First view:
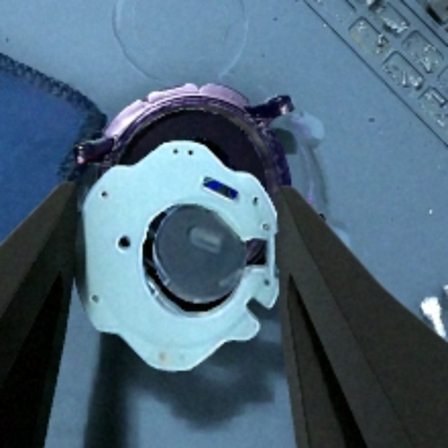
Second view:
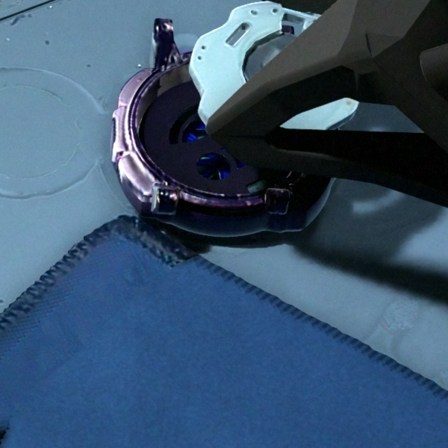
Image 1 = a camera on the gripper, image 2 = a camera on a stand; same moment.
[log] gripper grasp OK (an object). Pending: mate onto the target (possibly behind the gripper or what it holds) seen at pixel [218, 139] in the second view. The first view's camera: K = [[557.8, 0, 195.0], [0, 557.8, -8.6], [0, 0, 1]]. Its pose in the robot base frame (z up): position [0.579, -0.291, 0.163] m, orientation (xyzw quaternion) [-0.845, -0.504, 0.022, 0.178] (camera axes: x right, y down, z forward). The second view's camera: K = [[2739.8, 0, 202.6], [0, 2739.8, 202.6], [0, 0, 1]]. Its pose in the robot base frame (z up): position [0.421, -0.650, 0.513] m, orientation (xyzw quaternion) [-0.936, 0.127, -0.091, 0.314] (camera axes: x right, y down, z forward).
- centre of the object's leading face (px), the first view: (177, 247)
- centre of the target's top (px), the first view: (192, 184)
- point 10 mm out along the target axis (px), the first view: (198, 184)
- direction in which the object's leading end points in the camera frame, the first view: [0.01, 0.29, 0.96]
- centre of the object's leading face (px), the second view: (274, 82)
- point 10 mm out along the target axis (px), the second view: (222, 112)
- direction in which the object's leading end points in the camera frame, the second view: [-0.09, 0.48, 0.87]
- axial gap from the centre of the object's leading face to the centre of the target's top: 33.2 mm
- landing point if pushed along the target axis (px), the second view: (259, 174)
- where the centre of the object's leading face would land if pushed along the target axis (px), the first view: (162, 233)

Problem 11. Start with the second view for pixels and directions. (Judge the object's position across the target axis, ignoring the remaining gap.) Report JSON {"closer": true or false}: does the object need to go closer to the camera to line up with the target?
{"closer": false}

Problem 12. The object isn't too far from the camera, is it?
No, it isn't.

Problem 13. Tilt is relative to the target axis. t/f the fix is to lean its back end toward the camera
false

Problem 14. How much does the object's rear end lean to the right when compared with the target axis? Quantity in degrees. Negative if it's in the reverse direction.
+1

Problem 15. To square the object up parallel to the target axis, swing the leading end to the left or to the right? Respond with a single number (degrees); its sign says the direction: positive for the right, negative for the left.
+1

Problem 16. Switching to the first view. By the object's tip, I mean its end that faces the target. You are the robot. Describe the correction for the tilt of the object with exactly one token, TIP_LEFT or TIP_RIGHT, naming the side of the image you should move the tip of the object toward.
TIP_LEFT
